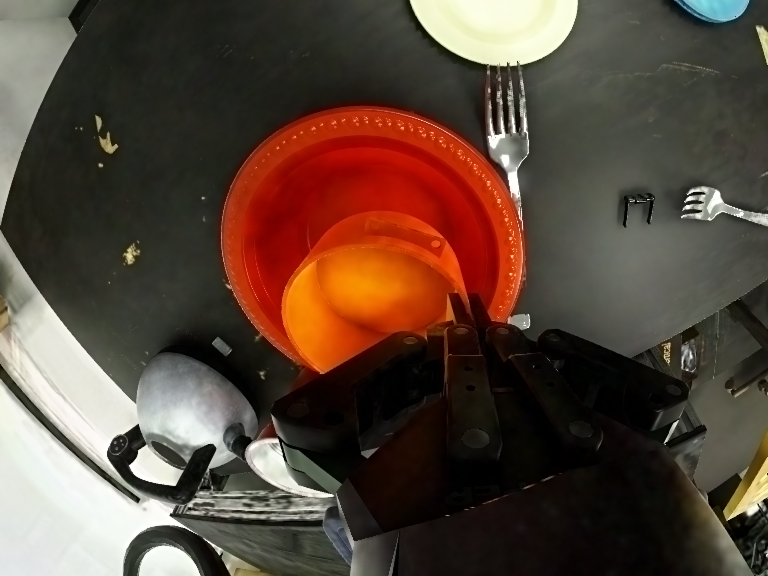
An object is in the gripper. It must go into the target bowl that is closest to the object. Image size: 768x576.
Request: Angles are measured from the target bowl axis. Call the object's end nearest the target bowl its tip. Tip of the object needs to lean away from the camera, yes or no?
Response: Yes
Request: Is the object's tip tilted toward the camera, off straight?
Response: Yes.
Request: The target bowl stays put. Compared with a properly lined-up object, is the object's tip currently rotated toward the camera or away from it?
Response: The tip is rotated 4° toward the camera.
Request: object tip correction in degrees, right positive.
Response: 2
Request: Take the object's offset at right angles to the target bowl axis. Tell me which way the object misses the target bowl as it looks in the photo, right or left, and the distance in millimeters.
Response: Right, 14.6 millimeters
